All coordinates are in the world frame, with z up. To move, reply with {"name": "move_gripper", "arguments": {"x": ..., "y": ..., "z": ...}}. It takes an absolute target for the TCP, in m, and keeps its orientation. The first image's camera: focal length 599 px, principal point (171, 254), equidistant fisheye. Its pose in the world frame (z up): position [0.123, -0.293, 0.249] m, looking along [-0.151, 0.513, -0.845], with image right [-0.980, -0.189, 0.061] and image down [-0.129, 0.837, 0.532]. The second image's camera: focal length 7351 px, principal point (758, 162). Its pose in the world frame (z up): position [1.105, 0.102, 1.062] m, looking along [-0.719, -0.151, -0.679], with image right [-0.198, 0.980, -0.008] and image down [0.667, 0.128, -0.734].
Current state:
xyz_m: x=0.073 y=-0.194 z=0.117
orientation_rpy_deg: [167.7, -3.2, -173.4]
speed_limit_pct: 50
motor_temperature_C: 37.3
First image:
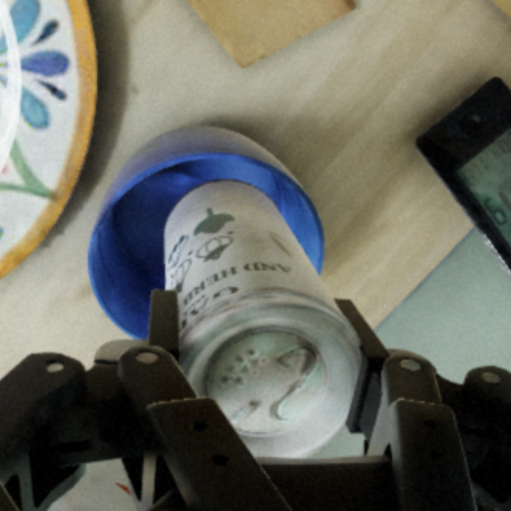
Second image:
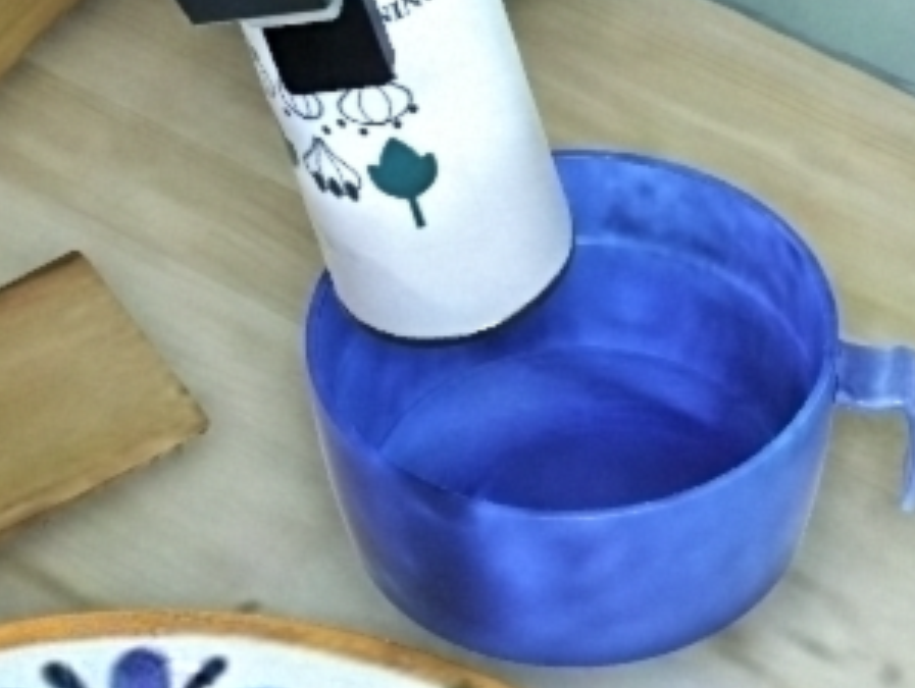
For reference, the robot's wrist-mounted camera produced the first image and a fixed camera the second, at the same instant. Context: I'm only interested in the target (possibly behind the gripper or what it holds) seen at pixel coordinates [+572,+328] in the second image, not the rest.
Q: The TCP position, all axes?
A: x=0.073 y=-0.194 z=0.117

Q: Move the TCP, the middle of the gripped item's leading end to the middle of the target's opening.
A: {"name": "move_gripper", "arguments": {"x": 0.073, "y": -0.170, "z": 0.101}}
